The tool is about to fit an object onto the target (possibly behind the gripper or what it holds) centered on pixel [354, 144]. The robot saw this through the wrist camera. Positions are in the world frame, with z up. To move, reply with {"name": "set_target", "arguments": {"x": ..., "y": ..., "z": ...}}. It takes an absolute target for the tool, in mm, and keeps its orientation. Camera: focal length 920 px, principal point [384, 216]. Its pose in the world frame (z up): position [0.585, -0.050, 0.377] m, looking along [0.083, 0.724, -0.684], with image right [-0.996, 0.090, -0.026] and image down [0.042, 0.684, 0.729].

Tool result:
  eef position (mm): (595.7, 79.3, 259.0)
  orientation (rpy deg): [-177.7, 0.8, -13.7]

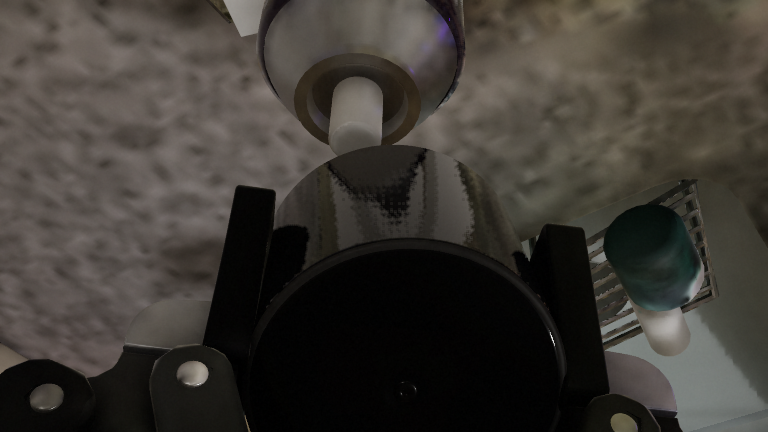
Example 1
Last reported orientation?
[-177.7, 0.8, -13.7]
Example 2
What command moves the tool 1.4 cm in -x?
{"name": "set_target", "arguments": {"x": 581.7, "y": 79.3, "z": 259.0}}
